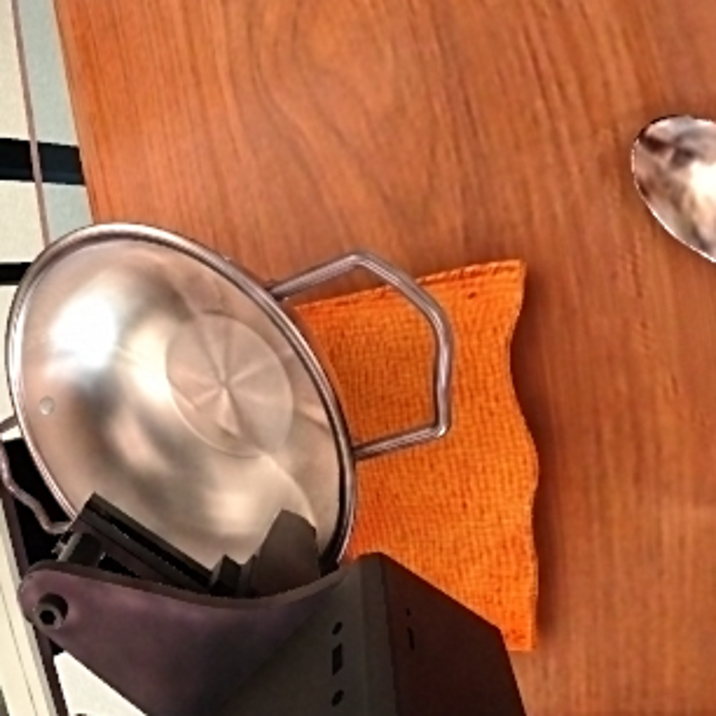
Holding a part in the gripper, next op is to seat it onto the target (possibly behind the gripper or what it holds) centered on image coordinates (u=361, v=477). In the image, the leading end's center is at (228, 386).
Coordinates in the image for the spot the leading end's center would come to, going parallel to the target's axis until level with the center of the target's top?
(296, 372)
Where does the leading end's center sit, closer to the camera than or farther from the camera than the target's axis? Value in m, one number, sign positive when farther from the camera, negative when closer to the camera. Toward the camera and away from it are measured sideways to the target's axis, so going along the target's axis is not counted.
0.0095
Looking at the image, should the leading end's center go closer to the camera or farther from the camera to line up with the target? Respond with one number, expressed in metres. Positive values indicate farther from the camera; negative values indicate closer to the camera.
-0.0095
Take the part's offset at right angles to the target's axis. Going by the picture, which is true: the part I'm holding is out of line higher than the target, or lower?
higher
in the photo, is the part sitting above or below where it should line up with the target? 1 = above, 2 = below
1
